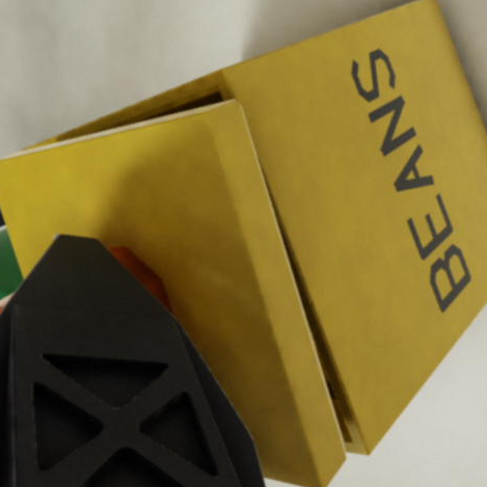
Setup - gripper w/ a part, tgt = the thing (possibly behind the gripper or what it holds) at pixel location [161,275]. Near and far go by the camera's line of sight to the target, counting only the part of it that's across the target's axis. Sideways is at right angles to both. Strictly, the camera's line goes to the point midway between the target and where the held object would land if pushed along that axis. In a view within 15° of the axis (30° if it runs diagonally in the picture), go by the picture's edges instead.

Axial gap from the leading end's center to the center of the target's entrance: 3.7 mm

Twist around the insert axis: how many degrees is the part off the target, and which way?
5°, clockwise

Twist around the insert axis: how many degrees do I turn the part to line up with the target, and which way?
5°, counterclockwise
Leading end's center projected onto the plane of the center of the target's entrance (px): (181, 267)
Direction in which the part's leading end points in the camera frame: [0.65, -0.25, 0.72]

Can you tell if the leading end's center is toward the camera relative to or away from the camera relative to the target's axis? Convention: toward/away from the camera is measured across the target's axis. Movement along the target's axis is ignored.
Toward

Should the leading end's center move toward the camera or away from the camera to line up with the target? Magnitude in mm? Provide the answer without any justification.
Away, 5.2 mm

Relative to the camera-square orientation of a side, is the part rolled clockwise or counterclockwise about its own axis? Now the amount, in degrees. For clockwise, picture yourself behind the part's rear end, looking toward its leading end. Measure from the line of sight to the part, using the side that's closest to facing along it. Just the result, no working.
Clockwise, 22°

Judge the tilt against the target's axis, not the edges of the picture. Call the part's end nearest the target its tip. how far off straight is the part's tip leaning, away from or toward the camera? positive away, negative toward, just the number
+3°
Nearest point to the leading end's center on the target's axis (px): (145, 286)
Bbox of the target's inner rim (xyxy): [28, 87, 350, 439]
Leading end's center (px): (164, 277)
